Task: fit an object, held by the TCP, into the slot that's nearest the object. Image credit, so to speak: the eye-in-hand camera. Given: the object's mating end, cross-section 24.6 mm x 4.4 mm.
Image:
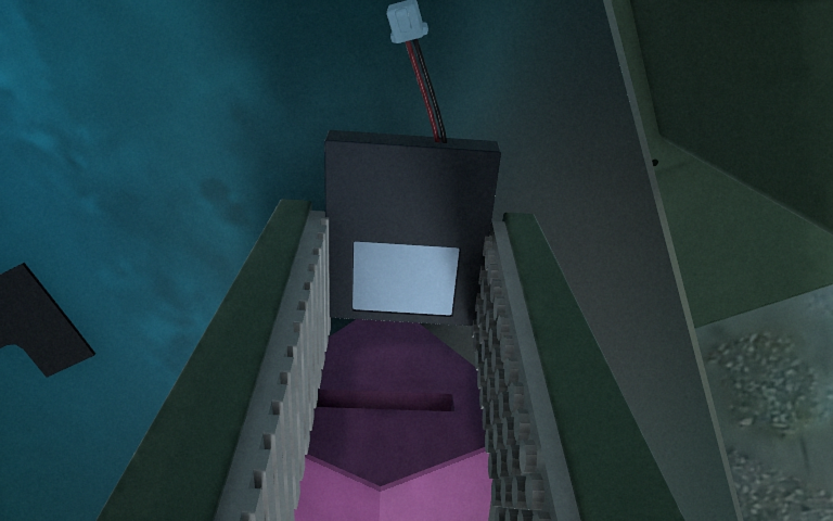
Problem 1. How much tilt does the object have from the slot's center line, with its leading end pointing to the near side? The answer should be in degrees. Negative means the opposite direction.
-9

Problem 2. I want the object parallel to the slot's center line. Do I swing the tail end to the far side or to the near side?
far side

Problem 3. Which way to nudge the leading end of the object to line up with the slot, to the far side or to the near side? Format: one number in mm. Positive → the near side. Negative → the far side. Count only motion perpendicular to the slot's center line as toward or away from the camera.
-3.3

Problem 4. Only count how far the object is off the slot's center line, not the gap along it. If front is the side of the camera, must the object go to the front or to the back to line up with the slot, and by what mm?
To the back, 3.3 mm.

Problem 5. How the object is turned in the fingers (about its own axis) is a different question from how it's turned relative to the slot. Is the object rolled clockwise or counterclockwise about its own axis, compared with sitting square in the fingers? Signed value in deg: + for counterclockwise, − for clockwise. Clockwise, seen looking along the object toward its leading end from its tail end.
-1

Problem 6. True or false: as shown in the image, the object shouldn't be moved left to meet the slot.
False

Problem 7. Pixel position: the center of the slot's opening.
[383, 400]

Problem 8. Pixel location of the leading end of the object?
[401, 314]

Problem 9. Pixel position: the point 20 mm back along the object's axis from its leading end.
[409, 206]

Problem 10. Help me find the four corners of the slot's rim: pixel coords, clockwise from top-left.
[314, 389], [452, 393], [454, 411], [311, 406]

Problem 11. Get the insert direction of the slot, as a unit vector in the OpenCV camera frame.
[-0.06, 0.92, 0.39]

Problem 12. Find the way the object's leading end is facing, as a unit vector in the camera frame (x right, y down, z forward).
[-0.07, 0.85, 0.52]

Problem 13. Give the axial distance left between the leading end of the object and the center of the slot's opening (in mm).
19.6 mm

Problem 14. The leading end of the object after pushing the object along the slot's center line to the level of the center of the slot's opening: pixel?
[396, 411]

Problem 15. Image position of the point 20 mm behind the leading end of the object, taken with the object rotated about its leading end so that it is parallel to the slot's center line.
[408, 198]
